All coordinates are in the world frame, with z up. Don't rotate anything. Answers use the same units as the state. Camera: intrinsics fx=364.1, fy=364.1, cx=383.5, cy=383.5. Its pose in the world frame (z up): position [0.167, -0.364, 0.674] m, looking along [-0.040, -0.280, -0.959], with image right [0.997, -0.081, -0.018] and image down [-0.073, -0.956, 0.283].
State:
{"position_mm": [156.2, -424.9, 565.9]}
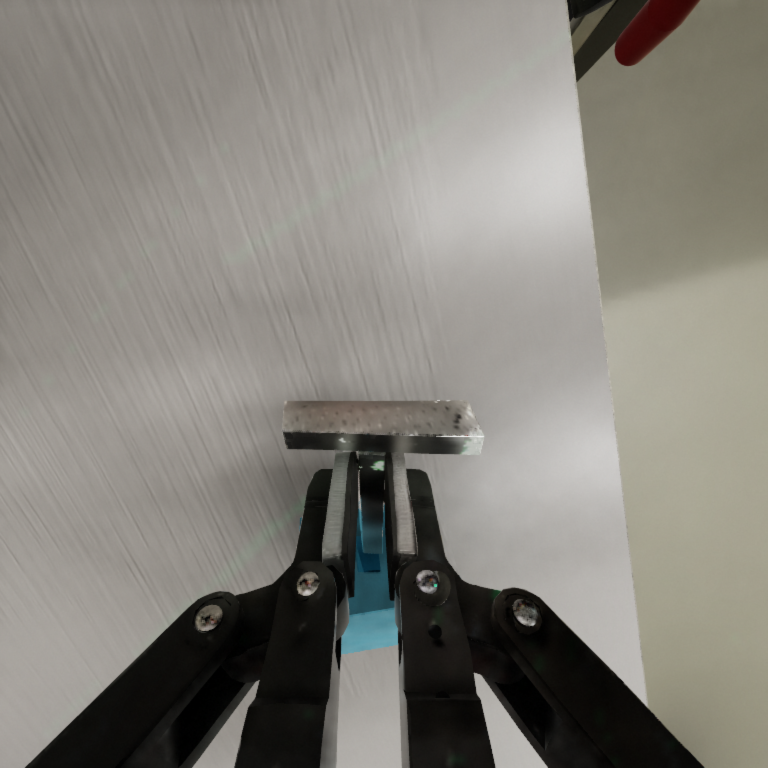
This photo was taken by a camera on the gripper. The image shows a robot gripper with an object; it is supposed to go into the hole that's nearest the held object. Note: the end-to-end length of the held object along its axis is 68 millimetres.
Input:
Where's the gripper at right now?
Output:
[156.2, -424.9, 565.9]
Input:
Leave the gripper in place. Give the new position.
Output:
[156.2, -424.9, 565.9]
